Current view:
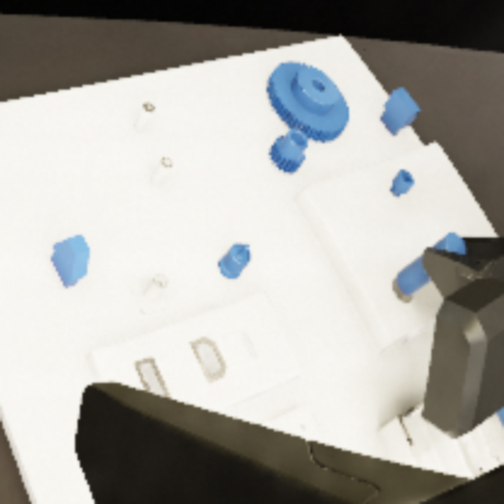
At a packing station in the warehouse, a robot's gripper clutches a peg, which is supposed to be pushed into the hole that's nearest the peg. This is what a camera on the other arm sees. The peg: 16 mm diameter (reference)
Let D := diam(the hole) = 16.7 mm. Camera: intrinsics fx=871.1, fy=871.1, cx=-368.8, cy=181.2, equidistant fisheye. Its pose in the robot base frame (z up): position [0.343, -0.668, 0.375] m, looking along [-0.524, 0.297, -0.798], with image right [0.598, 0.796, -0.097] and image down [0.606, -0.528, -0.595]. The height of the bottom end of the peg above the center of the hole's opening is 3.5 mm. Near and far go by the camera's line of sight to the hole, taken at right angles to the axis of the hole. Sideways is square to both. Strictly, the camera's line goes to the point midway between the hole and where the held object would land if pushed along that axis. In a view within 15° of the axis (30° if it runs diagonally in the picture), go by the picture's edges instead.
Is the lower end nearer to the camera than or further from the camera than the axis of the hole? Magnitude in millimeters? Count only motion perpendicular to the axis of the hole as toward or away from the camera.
Hard to tell from this view: probably between 5.0 mm nearer and 4.0 mm further. I'd look again from closer, or from another side.
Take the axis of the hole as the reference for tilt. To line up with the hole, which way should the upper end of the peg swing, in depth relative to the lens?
Away from the lens
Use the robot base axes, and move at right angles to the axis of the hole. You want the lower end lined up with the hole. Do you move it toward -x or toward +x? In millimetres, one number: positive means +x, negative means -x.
1.2
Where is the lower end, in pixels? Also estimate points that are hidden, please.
(405, 282)
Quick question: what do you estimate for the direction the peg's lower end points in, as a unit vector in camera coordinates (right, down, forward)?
[0.14, 0.48, 0.87]
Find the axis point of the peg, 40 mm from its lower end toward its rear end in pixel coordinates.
(446, 252)
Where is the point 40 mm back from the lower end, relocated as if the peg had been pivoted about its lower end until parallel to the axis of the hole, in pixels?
(444, 243)
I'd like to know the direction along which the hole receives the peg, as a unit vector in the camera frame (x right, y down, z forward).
[0.10, 0.60, 0.80]
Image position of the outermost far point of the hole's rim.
(409, 283)
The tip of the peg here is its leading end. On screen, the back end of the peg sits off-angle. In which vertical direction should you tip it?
Up
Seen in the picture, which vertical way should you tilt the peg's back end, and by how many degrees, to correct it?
Up, 6°
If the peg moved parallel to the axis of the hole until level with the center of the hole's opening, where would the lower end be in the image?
(402, 286)
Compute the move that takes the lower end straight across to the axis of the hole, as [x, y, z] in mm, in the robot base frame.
[1.2, -2.2, 0.0]
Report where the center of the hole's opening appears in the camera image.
(402, 289)
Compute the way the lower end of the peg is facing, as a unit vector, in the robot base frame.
[-0.09, 0.12, -0.99]
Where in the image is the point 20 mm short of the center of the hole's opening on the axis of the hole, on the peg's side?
(421, 271)
